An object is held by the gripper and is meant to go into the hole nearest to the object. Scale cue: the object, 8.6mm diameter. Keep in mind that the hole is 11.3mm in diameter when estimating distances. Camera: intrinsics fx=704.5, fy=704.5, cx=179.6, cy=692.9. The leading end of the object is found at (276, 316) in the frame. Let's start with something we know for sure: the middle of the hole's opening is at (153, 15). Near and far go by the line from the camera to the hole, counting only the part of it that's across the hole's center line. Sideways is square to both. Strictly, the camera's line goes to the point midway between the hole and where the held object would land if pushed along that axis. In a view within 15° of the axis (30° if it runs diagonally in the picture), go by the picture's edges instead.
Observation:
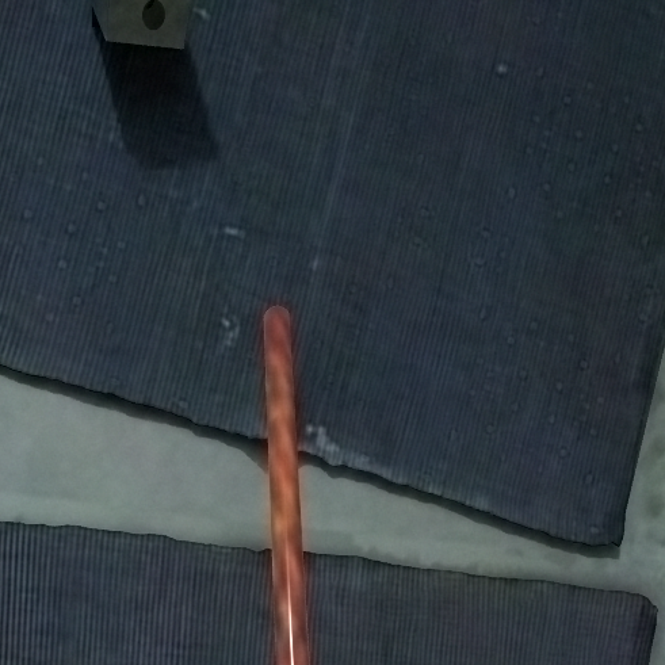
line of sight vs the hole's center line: 23°
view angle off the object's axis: 37°
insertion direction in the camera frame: [-0.23, -0.87, 0.44]
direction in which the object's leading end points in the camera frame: [0.03, -0.91, 0.42]
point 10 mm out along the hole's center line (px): (158, 24)
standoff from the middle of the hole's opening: 228.3 mm
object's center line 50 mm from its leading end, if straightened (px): (323, 420)
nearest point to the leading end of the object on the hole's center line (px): (296, 317)
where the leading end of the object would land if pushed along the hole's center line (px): (138, 12)
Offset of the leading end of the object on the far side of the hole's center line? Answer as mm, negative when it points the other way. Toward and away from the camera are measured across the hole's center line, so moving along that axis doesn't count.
-4.7
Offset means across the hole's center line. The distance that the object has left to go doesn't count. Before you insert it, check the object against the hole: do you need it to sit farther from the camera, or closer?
Farther
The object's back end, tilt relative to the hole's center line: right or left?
left
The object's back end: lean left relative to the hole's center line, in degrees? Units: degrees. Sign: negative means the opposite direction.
+14
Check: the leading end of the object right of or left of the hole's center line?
left
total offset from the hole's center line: 7.3 mm
